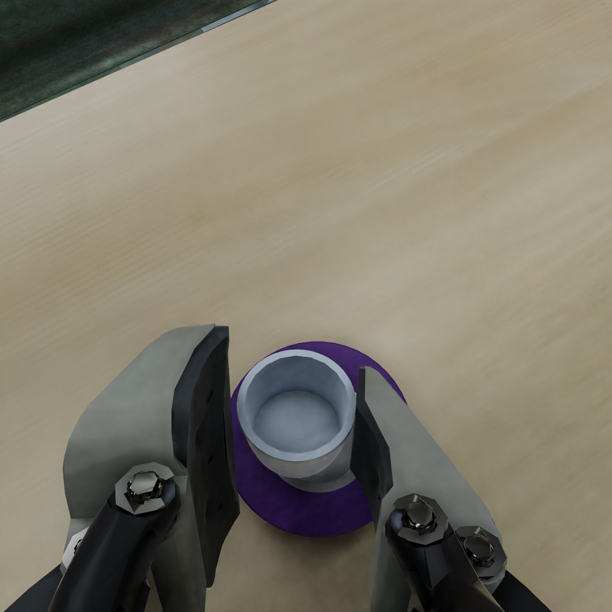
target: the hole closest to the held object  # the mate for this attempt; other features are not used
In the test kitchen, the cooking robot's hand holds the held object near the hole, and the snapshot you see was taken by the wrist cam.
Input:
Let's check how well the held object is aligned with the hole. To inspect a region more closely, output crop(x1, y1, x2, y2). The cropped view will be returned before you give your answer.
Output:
crop(180, 300, 420, 540)
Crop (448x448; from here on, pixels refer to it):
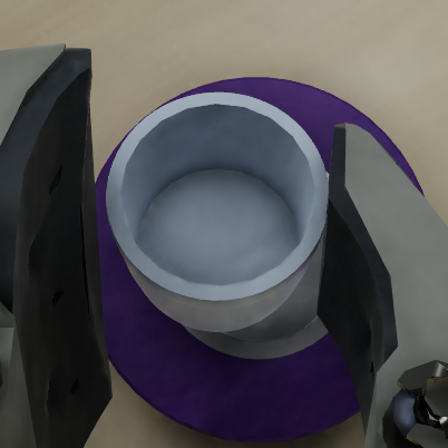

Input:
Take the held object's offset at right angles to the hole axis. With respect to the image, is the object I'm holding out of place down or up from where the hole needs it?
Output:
down

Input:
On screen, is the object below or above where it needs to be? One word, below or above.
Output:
below

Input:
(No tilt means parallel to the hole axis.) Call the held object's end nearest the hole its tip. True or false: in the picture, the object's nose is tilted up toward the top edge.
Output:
False

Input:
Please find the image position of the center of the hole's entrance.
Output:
(258, 248)

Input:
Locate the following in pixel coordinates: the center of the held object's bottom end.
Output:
(218, 250)

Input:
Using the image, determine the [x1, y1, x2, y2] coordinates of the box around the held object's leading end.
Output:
[135, 173, 301, 334]

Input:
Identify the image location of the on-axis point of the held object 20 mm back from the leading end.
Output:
(218, 198)

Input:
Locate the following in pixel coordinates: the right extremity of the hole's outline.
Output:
(346, 248)

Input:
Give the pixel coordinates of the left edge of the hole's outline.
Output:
(169, 248)

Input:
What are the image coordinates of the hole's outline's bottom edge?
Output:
(258, 341)

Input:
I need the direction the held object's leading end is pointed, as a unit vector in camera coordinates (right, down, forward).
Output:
[-0.01, 0.55, 0.83]

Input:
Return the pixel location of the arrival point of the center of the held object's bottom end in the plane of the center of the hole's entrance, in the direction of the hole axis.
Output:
(218, 258)
